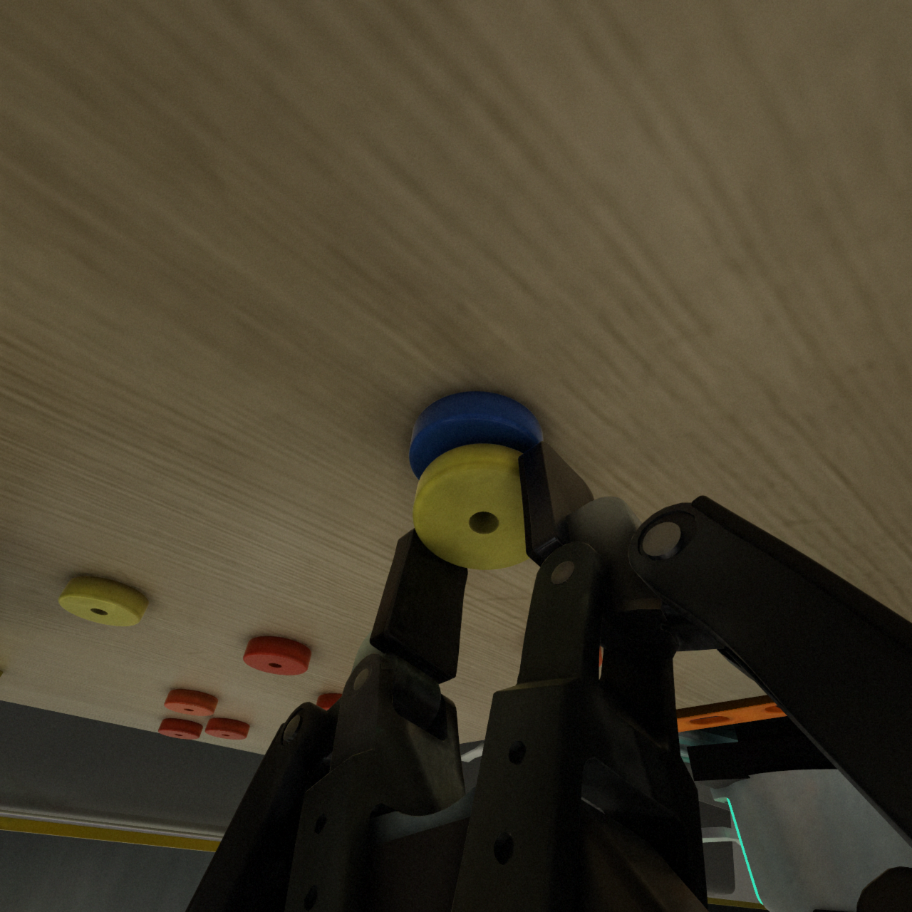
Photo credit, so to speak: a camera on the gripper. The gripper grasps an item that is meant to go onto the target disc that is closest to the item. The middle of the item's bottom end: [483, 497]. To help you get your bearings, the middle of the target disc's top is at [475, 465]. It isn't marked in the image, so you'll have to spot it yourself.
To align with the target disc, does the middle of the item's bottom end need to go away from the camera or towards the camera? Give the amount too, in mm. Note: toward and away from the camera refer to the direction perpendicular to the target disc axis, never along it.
5 mm towards
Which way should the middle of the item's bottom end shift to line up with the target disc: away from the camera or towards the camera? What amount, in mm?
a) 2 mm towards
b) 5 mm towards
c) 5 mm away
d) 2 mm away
b
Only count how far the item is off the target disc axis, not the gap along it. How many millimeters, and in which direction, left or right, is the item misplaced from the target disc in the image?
3 mm, right
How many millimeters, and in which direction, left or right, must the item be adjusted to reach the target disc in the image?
3 mm, left
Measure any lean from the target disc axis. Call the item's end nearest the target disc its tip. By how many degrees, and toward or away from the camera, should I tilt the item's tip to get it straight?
13.2 degrees, toward the camera.
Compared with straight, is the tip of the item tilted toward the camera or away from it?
The tip is tilted 13.2° away from the camera.
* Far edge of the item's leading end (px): [481, 545]
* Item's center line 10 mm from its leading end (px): [483, 522]
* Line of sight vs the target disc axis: 49.5°
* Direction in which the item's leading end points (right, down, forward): [0.06, -0.58, 0.82]
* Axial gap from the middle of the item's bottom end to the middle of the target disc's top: 7 mm
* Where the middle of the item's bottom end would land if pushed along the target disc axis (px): [484, 478]
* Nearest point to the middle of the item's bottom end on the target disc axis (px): [474, 484]
